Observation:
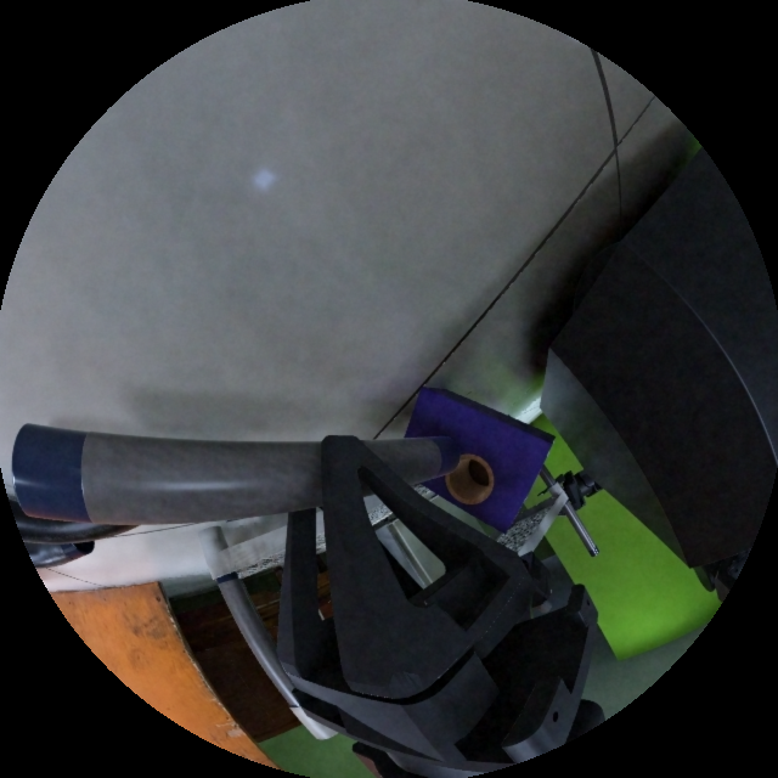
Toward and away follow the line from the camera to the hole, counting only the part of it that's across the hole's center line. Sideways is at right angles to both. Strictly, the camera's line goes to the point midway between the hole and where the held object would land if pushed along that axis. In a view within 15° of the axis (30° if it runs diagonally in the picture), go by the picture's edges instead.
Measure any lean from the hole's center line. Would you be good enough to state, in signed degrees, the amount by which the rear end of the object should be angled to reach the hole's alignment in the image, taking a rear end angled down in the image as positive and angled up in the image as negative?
+5.0°
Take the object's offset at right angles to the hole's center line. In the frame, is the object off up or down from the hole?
up
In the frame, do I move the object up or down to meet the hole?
down
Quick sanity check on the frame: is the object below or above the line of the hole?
Above
